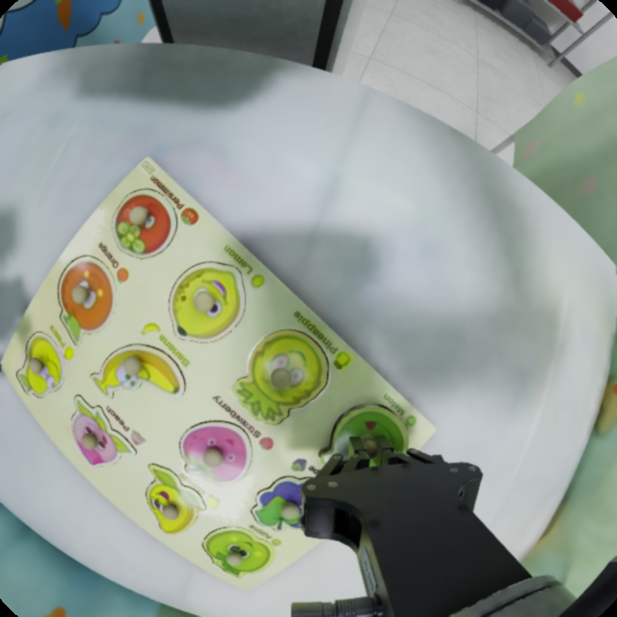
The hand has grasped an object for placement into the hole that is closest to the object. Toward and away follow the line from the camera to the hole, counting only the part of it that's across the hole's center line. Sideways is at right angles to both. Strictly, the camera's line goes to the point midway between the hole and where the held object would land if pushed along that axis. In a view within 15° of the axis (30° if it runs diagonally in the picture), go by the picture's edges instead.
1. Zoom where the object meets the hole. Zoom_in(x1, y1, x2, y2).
zoom_in(290, 350, 440, 500)
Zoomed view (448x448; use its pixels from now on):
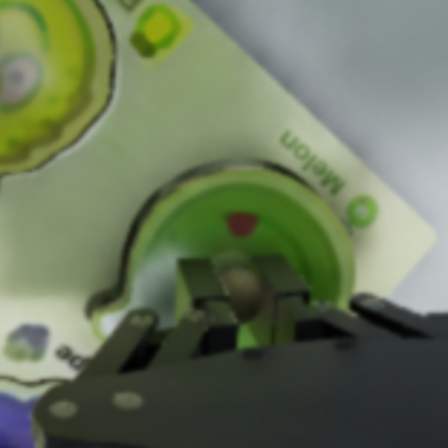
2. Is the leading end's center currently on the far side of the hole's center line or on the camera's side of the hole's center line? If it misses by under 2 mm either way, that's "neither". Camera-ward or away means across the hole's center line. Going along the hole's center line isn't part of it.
neither
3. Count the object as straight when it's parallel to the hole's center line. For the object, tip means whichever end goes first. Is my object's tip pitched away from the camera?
Yes.
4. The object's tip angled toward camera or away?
away
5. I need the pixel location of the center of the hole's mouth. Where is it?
(215, 285)
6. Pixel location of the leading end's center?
(223, 299)
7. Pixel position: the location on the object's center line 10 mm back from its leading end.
(233, 312)
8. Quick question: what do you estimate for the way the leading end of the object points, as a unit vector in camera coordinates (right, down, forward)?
[-0.03, 0.19, 0.98]
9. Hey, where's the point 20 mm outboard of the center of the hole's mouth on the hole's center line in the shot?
(242, 321)
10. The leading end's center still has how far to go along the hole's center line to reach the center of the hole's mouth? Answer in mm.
6.6 mm
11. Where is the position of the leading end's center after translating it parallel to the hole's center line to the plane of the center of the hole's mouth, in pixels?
(215, 288)
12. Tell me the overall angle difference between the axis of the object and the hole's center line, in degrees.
10
